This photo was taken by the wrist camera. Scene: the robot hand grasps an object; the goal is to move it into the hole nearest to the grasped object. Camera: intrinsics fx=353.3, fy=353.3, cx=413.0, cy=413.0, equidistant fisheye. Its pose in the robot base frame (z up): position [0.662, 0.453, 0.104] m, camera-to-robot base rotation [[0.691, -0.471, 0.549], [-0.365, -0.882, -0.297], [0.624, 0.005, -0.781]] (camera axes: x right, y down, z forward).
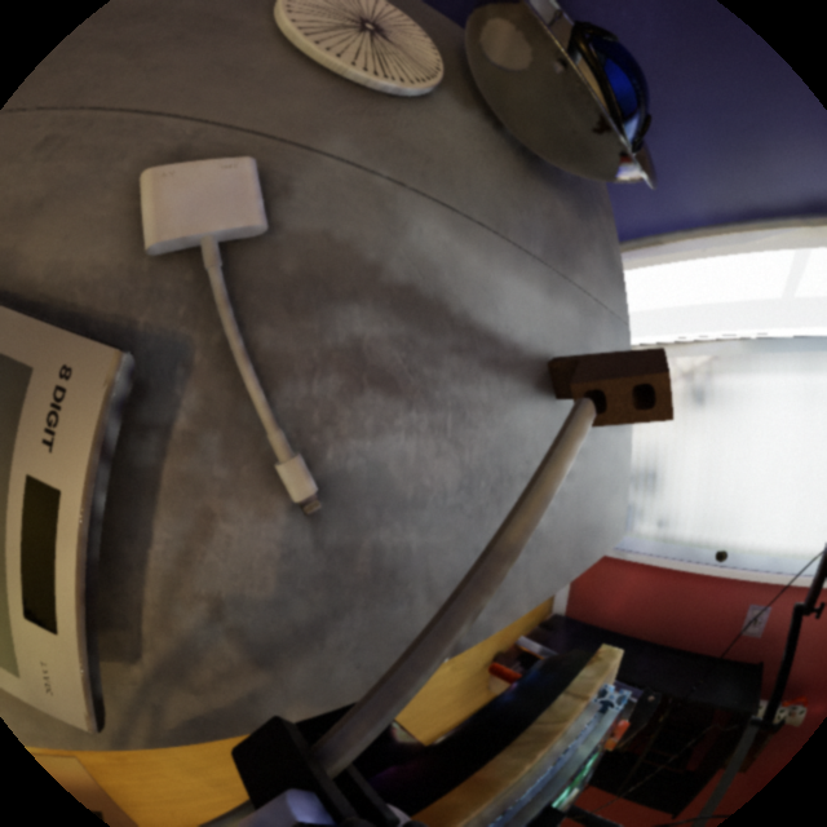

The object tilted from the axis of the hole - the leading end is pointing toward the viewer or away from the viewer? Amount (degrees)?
Toward, 13 degrees
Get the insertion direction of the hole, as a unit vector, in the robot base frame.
[0.98, 0.00, -0.21]
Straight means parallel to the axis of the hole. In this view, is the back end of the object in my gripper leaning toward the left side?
Yes
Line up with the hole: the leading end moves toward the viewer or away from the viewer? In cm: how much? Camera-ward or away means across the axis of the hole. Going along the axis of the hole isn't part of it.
Away, 0.44 cm
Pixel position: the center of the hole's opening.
[594, 402]
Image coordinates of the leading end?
[586, 407]
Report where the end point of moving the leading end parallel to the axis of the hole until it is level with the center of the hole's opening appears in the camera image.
[591, 392]
